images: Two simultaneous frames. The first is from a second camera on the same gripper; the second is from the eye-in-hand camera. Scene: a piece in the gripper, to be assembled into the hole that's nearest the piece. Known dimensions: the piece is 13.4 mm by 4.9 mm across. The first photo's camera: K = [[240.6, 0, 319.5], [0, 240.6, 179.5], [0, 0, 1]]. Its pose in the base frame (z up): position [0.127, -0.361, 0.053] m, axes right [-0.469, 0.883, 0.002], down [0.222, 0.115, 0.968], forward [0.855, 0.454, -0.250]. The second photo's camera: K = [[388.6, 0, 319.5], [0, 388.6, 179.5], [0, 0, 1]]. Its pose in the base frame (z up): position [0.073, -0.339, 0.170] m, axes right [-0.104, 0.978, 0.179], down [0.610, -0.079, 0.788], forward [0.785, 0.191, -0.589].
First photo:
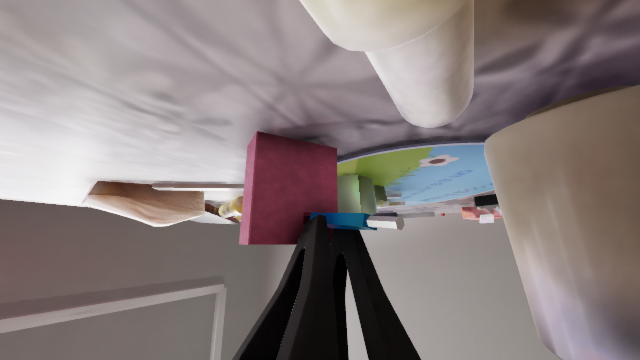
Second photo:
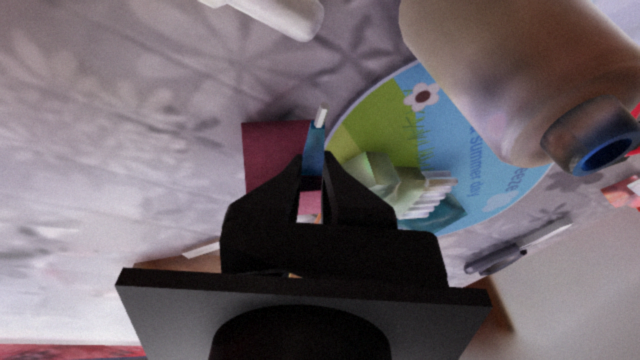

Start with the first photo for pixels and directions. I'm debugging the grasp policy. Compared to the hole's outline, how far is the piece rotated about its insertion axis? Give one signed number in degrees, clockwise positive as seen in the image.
11°
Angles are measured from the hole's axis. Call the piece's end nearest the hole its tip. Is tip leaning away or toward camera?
away
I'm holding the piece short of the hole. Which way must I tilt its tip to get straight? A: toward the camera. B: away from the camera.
A
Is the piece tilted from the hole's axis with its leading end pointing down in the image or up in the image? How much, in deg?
up, 5°
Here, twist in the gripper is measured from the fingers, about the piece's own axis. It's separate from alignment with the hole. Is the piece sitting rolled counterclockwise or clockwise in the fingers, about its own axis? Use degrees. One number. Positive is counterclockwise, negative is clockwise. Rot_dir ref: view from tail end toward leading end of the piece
1
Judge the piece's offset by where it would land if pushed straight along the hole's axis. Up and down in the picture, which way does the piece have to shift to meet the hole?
Up
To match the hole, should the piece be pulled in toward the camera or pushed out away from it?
Pulled in
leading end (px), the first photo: (321, 220)
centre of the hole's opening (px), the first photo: (316, 218)
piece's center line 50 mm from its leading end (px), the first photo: (392, 223)
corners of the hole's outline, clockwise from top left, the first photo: (303, 212), (328, 213), (328, 225), (303, 223)
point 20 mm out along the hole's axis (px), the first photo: (337, 214)
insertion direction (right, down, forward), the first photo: [-0.47, 0.22, 0.86]
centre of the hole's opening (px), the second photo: (306, 172)
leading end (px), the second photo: (311, 172)
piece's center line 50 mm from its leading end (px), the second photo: (321, 109)
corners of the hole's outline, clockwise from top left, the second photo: (292, 169), (318, 167), (320, 175), (293, 177)
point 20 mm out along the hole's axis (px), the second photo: (309, 147)
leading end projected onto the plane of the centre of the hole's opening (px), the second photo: (311, 173)
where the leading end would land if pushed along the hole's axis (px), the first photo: (320, 220)
